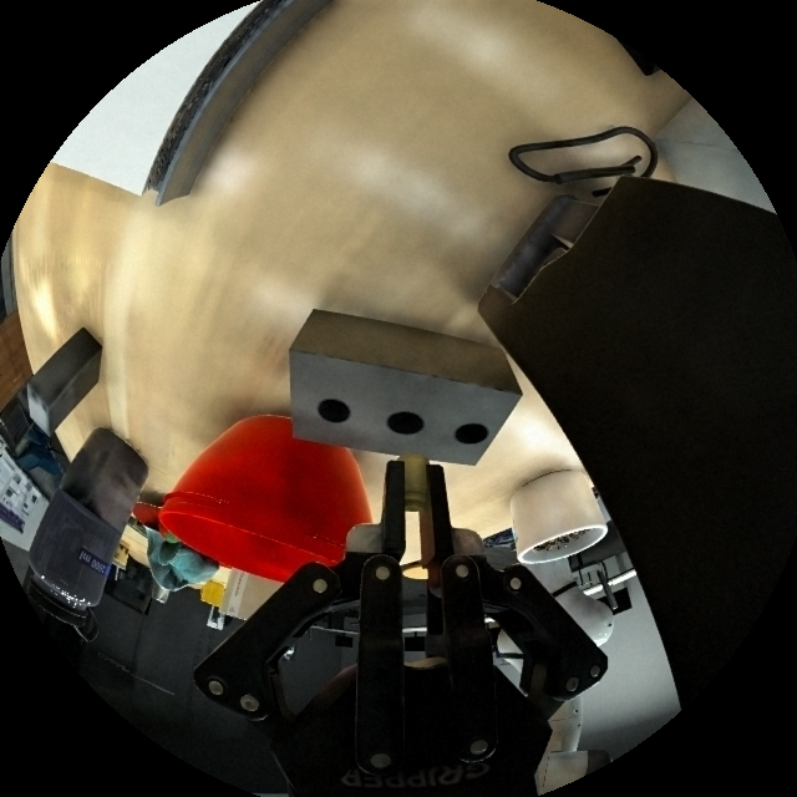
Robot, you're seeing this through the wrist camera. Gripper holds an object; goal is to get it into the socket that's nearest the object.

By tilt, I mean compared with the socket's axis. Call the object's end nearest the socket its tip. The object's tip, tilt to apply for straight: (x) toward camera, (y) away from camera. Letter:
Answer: y
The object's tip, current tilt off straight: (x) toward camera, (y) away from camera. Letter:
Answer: x
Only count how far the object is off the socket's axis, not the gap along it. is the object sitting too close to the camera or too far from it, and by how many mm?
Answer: too far from the camera, 9 mm
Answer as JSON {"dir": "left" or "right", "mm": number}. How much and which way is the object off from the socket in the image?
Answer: {"dir": "right", "mm": 3}
